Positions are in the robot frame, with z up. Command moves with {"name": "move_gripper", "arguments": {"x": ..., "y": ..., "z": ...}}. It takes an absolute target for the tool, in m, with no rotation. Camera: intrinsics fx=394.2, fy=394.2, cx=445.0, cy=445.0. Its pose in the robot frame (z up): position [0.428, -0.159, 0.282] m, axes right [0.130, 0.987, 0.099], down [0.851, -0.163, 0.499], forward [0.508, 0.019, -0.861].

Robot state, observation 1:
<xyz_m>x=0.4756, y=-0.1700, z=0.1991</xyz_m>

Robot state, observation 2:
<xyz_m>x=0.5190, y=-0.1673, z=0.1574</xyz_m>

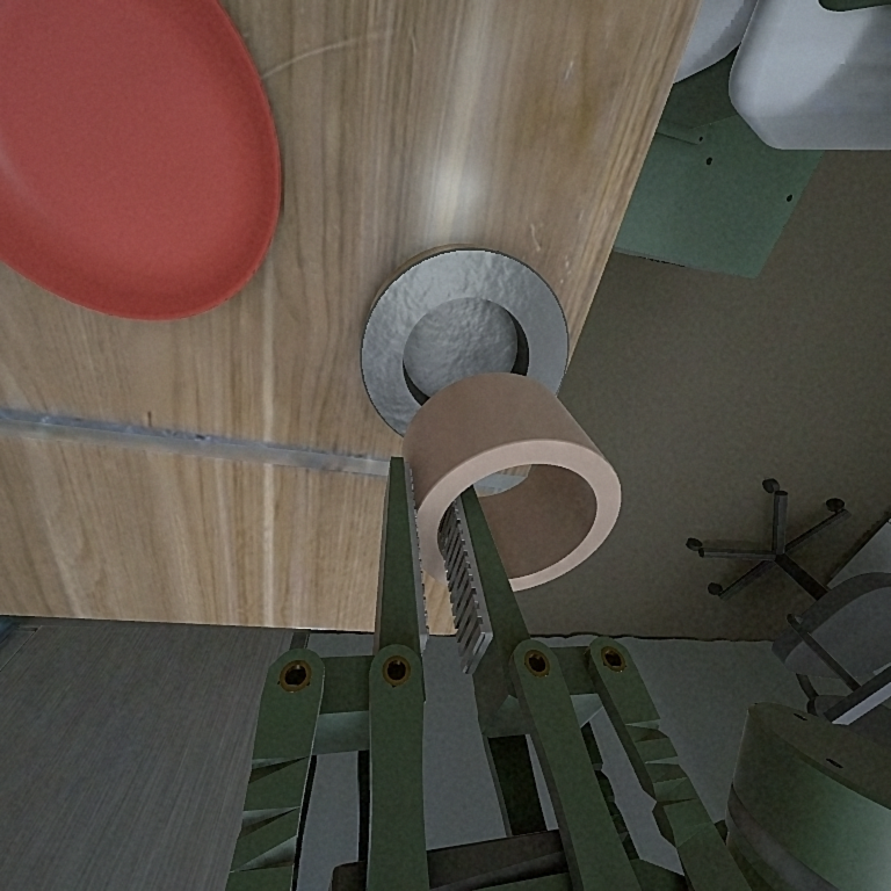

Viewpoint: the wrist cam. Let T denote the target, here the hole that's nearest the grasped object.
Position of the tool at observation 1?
x=0.4756, y=-0.1700, z=0.1991
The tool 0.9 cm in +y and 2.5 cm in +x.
{"name": "move_gripper", "arguments": {"x": 0.5440, "y": -0.1583, "z": 0.1574}}
